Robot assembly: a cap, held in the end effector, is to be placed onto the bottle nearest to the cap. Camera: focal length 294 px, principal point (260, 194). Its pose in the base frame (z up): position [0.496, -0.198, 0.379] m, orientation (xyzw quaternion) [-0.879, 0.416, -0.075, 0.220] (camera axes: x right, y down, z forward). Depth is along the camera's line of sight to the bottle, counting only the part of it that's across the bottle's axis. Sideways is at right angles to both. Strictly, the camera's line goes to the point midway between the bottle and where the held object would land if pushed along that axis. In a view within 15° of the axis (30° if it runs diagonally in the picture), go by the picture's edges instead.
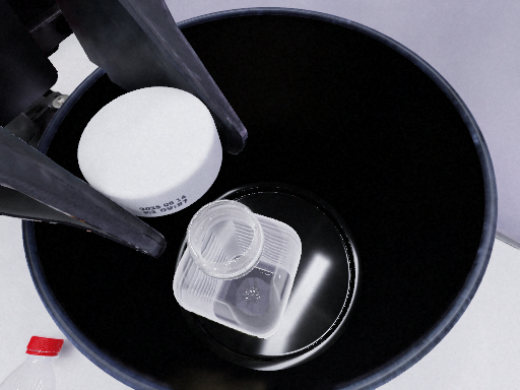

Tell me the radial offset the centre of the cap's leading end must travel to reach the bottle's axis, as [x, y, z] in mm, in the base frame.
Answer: [4.3, -9.3, 0.0]
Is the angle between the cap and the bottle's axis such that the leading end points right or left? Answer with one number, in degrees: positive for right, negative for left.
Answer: 0
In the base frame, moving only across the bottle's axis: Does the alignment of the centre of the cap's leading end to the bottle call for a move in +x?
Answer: Yes
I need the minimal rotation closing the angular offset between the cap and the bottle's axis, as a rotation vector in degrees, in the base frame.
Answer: [0, 0, 0]
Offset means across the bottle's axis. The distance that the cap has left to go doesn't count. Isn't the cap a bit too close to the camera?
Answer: No
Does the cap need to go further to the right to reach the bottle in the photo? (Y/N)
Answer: Y
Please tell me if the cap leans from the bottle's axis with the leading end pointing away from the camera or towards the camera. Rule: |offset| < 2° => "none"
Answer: none
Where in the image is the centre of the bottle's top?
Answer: (222, 230)
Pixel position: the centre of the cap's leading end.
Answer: (161, 159)
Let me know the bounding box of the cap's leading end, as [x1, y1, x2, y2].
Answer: [99, 112, 222, 217]
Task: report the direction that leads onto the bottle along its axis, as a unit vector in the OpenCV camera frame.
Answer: [0.05, 0.45, 0.89]
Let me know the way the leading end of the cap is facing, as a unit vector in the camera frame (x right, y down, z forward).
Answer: [0.06, 0.44, 0.89]
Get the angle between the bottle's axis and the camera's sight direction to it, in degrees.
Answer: 22°
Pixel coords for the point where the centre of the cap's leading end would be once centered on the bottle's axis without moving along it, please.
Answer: (190, 166)
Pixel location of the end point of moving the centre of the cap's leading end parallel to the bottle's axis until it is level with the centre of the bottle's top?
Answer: (202, 225)
